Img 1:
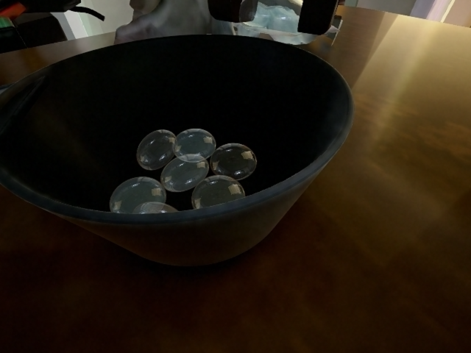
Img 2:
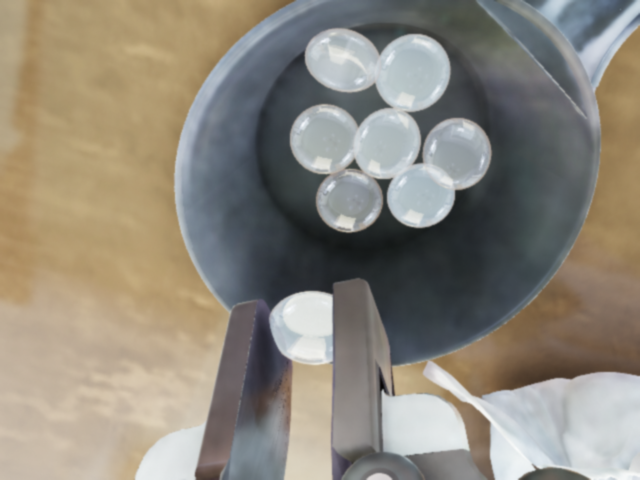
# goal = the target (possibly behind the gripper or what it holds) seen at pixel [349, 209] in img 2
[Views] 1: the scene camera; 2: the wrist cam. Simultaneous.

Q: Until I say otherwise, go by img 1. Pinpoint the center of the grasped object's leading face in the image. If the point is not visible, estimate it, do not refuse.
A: (271, 31)
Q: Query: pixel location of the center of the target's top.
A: (232, 151)
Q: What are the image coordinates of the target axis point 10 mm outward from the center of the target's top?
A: (232, 129)
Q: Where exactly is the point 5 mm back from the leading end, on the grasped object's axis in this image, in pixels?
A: (275, 9)
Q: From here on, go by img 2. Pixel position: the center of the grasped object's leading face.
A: (313, 316)
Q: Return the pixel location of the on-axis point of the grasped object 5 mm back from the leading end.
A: (312, 334)
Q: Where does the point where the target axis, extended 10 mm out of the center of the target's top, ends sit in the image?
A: (350, 224)
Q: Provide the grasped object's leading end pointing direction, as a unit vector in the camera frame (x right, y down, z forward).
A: [0.03, -0.63, 0.78]
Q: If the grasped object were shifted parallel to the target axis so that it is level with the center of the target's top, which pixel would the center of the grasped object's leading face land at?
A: (319, 232)
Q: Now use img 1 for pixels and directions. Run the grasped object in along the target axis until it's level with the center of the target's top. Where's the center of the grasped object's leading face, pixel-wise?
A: (261, 149)
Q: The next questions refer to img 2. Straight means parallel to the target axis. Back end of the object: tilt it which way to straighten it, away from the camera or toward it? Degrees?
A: Toward the camera, 12°
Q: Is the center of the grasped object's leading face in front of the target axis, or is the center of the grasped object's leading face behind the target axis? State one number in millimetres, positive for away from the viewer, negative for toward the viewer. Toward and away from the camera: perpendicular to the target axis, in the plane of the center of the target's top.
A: +7.3
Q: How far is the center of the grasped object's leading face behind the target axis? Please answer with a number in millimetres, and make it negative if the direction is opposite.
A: +7.3
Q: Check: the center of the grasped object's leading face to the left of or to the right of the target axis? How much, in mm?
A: left, 8.3 mm
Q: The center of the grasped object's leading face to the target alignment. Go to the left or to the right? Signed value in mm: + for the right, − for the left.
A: +8.3
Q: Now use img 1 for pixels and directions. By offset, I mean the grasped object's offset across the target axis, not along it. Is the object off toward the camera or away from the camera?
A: away from the camera
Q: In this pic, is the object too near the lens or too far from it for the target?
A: Too far
